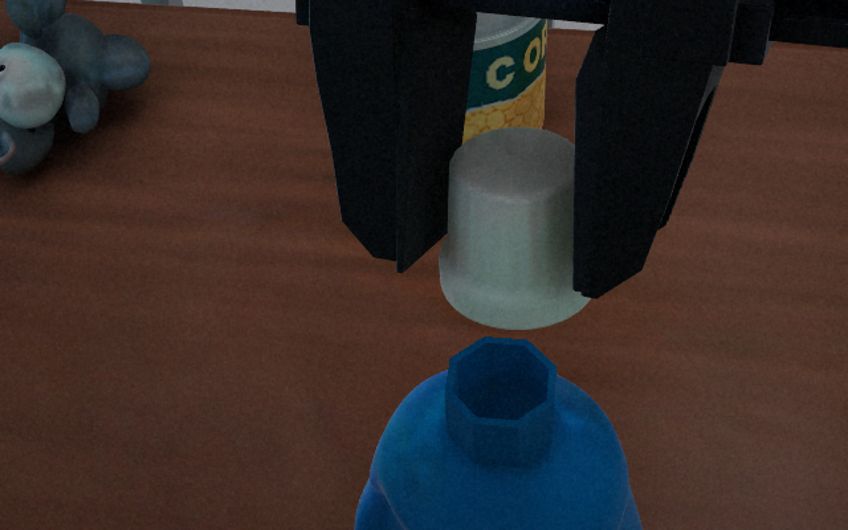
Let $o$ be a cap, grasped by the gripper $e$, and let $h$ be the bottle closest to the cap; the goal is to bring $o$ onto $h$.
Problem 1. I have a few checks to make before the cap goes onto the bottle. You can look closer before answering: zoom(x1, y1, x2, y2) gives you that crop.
zoom(300, 130, 670, 500)
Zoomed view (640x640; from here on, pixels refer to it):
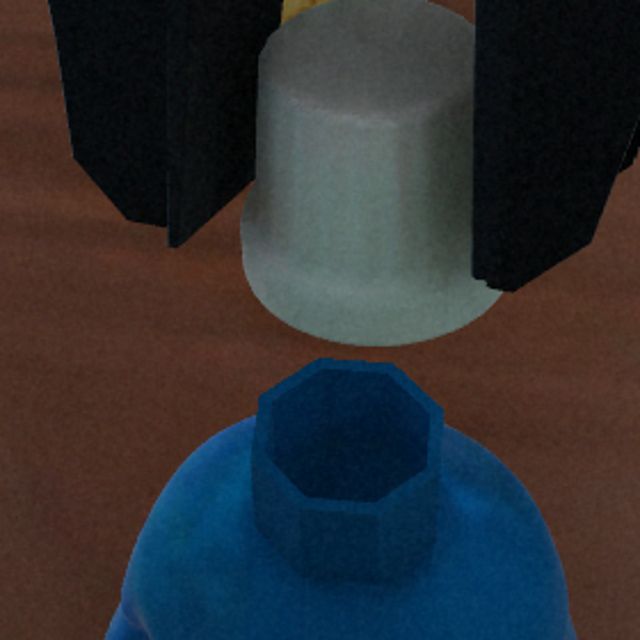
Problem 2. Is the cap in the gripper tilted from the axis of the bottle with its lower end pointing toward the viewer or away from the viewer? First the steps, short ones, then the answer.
Lower end at (377,260)
20 mm back along its center line: (375,87)
If it were straight, that would be at (380,106)
The difference has a component of 20.6 px away from the viewer
At about 7.69 px/mm, that's 20.6 / 7.69 = 2.7 mm
Its top leans asin(2.7 / 20) = 8° that way, so its lower end points toward the viewer
Answer: Toward
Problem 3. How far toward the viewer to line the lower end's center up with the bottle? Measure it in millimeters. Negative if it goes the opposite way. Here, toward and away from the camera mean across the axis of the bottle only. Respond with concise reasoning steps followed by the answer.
Lower end at (377,260), bottle at (348,433)
Gap along the axis ≈ 20.1 mm
Pushed straight on, it lands at (375,390)
Its miss has a component of 43.5 px away from the viewer
Scale that way ≈ 7.75 px/mm
Offset = 43.5 / 7.75 = 5.6 mm
Answer: 5.6
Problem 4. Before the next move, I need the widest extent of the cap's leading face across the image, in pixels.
271
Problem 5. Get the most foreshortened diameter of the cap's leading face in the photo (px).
173
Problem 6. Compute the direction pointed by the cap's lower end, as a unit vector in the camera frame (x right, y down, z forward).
[0.07, 0.78, 0.63]
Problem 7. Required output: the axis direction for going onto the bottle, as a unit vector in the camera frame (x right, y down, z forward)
[0.06, 0.68, 0.73]
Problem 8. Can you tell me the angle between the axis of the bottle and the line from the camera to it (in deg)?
37
